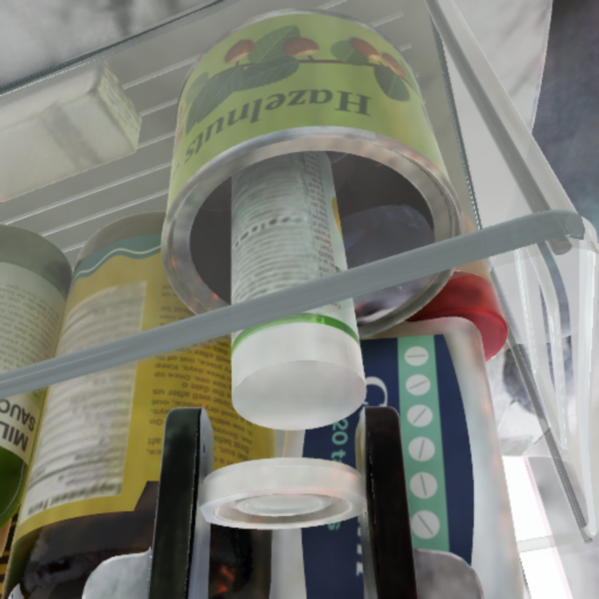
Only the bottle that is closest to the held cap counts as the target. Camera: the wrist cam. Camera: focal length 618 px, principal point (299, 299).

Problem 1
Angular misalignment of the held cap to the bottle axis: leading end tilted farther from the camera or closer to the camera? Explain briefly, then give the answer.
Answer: If it were straight, the held cap would be seen about 66° from end-on
It's seen about 75° from end-on
Its back end leans 75 - 66 = 9° farther from the camera, so its leading end points closer to the camera
Answer: Closer

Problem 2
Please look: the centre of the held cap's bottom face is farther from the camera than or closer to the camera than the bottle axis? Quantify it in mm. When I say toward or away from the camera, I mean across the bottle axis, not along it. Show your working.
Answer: Leading end at (282, 481), bottle at (299, 398)
Gap along the axis ≈ 17.3 mm
Pushed straight on, it lands at (278, 405)
Its miss has a component of 5.0 px farther from the camera
Scale that way ≈ 2.38 px/mm
Offset = 5.0 / 2.38 = 2.1 mm
Answer: Farther, 2.1 mm
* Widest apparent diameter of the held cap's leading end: 159 px
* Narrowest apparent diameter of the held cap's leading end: 44 px
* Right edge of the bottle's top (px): (367, 394)
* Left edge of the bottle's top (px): (231, 403)
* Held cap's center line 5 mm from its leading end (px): (283, 507)
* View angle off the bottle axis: 59°
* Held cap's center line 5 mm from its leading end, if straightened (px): (283, 505)
